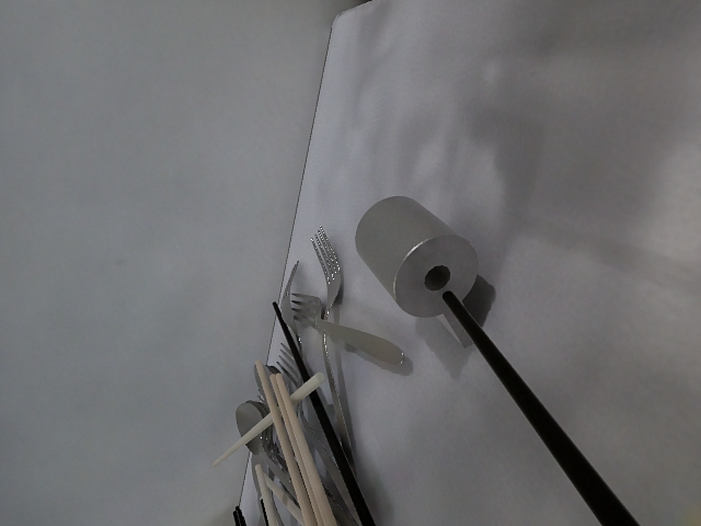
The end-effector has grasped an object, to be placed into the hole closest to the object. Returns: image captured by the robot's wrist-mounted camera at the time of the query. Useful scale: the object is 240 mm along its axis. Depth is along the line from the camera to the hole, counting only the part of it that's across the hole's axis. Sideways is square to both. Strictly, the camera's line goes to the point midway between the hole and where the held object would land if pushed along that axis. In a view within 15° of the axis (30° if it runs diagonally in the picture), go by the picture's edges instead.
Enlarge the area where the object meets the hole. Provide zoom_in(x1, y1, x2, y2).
zoom_in(400, 230, 510, 340)
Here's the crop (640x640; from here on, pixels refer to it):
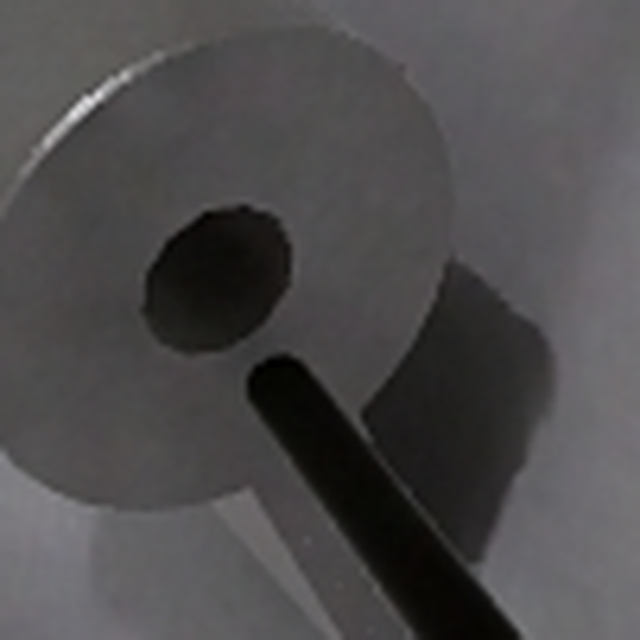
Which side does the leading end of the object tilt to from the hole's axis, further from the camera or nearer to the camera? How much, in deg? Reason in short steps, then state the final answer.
If it were straight, the object would be seen about 45° from end-on
It's seen about 38° from end-on
Its rear end leans 45 - 38 = 7° nearer to the camera, so its leading end points further from the camera
So: further, 7°
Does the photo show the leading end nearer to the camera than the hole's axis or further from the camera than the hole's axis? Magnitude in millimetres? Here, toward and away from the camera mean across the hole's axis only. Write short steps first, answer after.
Leading end at (273, 378), hole at (218, 281)
Gap along the axis ≈ 2.7 mm
Pushed straight in, it lands at (252, 357)
Its miss has a component of 78.5 px further from the camera
Scale that way ≈ 11.35 px/mm
Offset = 78.5 / 11.35 = 6.9 mm
So: further, 6.9 mm
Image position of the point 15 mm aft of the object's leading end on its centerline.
(365, 502)
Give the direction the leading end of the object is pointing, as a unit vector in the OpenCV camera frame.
[-0.19, -0.43, 0.88]
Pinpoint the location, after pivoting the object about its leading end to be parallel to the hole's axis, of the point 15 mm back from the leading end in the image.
(397, 505)
